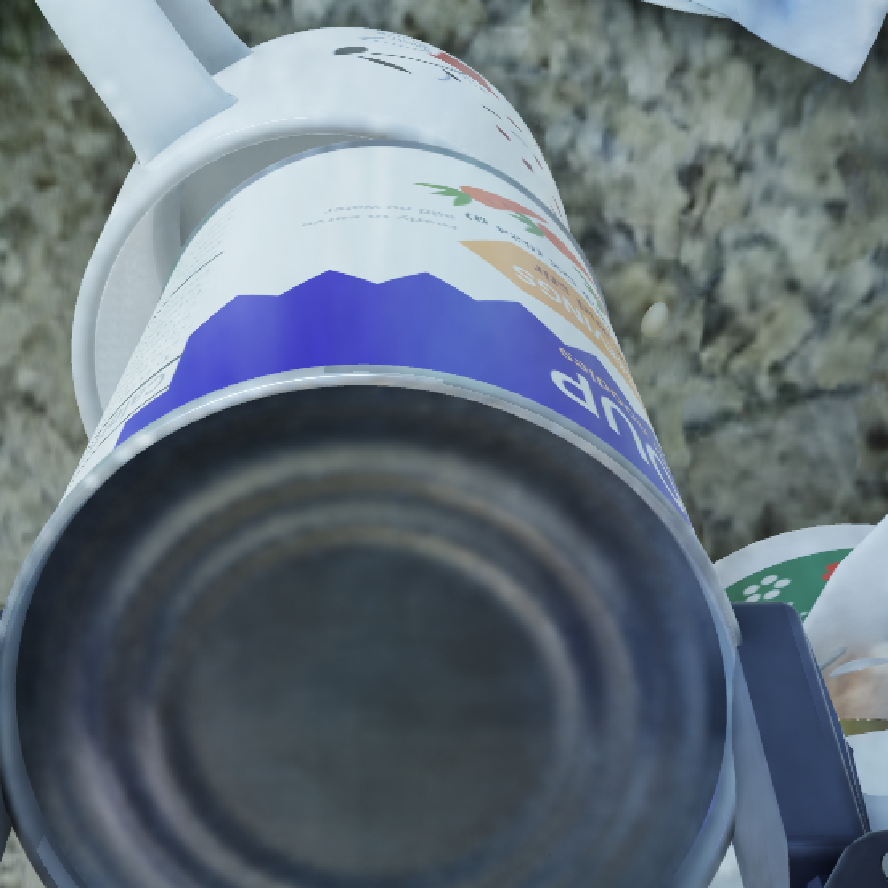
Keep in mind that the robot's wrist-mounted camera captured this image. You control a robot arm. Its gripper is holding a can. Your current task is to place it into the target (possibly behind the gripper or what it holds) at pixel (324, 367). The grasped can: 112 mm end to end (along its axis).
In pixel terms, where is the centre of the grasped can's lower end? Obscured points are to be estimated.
(380, 364)
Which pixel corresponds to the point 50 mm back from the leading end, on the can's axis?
(375, 485)
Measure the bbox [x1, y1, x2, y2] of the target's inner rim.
[90, 134, 564, 582]
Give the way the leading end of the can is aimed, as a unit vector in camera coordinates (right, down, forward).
[0.06, -0.24, 0.97]
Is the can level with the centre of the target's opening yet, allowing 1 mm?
No
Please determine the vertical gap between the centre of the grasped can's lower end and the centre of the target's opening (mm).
13.7 mm
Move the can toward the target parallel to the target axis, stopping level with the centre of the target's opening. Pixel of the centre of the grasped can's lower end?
(381, 338)
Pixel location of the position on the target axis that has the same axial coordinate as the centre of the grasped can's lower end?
(320, 393)
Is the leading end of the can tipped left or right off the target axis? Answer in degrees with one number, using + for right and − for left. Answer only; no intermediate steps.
0
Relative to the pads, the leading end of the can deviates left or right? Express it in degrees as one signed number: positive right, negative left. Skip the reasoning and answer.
0
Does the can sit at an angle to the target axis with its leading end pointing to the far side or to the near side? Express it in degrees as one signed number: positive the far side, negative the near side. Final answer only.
-1
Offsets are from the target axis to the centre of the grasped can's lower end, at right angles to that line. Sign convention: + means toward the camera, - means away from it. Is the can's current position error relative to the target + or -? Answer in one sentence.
The error is +.
